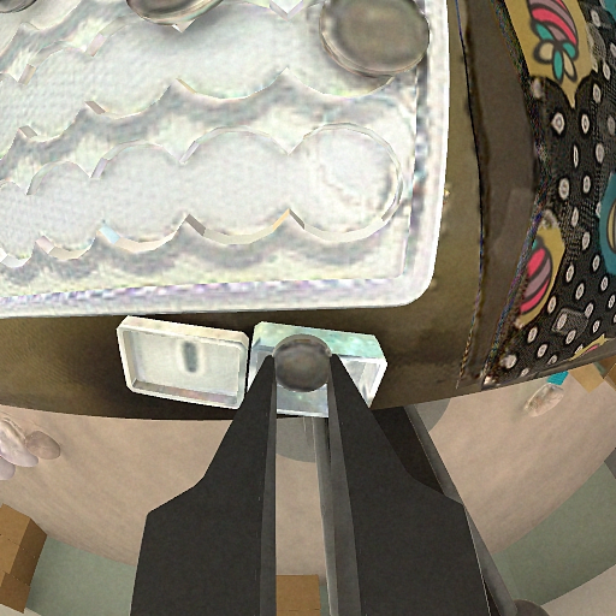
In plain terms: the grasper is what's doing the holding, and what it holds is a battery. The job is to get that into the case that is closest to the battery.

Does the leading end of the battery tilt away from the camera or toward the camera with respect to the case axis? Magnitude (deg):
away, 7°
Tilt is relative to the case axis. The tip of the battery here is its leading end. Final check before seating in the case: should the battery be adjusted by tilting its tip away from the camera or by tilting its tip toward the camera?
It should be adjusted by tilting its tip 7° toward the camera.
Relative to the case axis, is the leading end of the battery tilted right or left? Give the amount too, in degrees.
right, 1°
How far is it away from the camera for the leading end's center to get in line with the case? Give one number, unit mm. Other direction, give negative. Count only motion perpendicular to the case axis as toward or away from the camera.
8
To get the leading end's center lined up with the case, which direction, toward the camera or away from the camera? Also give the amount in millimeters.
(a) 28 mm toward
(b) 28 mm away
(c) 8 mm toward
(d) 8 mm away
d
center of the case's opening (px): (314, 386)
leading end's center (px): (301, 359)
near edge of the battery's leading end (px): (299, 331)
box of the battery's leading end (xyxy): [271, 331, 332, 384]
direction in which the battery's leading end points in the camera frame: [-0.03, -0.37, 0.93]
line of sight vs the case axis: 43°
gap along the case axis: 1 mm
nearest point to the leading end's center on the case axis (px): (314, 390)
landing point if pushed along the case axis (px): (301, 355)
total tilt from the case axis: 7°
